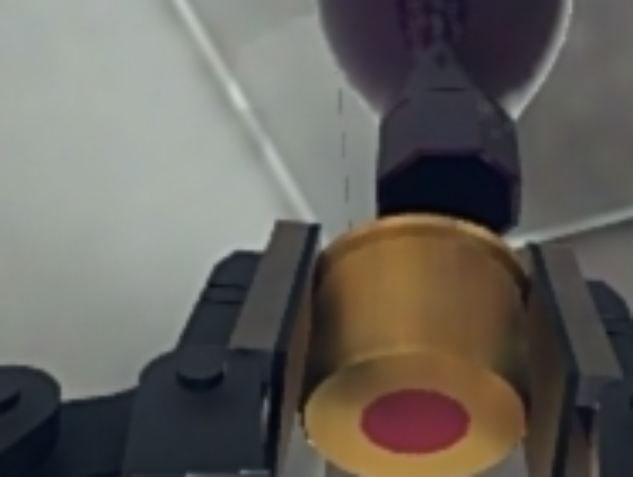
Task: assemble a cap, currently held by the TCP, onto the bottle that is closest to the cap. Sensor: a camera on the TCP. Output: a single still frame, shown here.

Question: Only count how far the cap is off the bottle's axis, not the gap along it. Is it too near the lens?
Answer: Yes
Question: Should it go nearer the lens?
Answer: No
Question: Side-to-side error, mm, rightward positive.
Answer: -4.7 mm
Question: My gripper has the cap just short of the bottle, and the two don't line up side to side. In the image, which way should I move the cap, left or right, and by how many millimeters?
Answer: Right, 4.7 mm
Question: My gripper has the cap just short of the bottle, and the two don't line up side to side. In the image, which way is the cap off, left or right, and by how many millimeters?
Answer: Left, 4.7 mm
